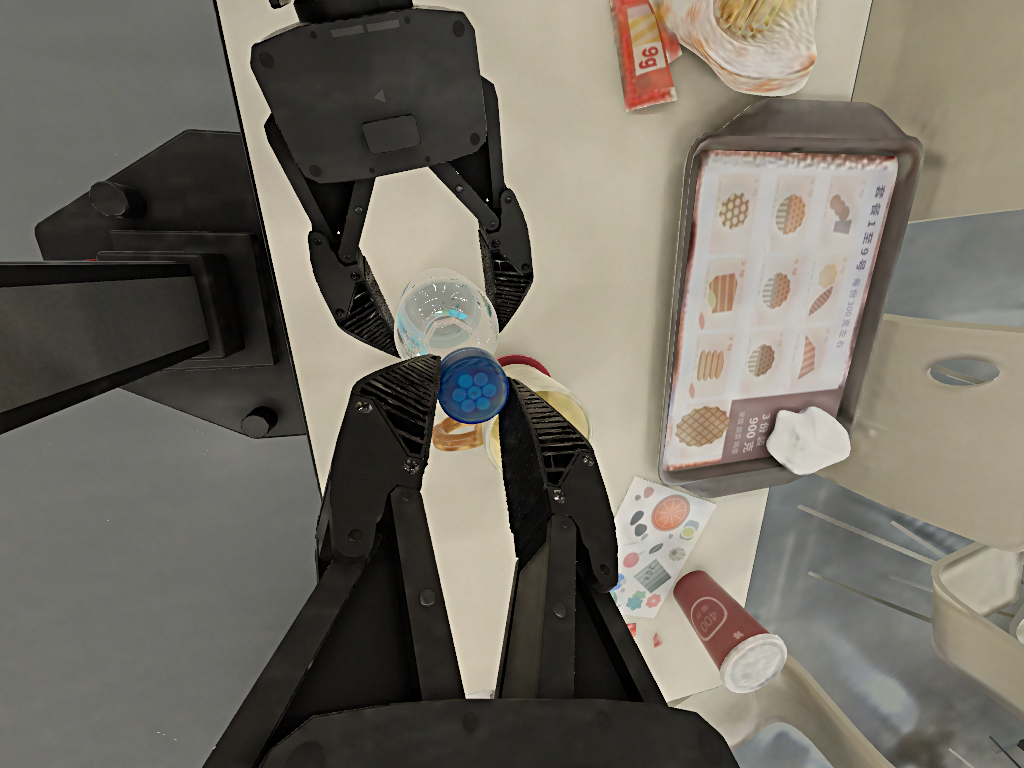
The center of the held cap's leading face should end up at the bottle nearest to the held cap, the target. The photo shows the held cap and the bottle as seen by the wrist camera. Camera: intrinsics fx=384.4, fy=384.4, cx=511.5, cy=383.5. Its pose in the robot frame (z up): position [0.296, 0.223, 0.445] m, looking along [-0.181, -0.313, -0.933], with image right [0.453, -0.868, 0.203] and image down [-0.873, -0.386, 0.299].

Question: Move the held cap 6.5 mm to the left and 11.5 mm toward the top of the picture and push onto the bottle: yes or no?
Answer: Yes. It's already straight, so go ahead.
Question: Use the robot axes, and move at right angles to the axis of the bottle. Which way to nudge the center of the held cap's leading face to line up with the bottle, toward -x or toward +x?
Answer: +x
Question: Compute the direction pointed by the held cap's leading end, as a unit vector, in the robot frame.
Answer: [0.01, 0.04, -1.00]
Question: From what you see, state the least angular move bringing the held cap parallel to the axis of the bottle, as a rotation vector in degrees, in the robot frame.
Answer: [-2, 1, 0]
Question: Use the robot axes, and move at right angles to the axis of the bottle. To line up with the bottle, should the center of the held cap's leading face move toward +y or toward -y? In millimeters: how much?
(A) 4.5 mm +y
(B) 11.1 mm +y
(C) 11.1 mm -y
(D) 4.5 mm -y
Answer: B
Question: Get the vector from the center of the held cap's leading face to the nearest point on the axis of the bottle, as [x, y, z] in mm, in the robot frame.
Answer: [7.2, 11.1, 0.0]
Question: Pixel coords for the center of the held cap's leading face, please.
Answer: (469, 380)
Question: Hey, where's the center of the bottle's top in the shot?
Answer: (451, 346)
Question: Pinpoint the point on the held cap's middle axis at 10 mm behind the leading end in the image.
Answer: (472, 387)
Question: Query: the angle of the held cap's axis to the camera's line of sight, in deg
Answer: 20
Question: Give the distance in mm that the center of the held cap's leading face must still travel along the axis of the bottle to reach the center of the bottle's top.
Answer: Can't tell exactly when looking along the axis: roughly 12 to 32 mm. A side view would settle it.
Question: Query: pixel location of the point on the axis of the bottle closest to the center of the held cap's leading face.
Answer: (453, 355)
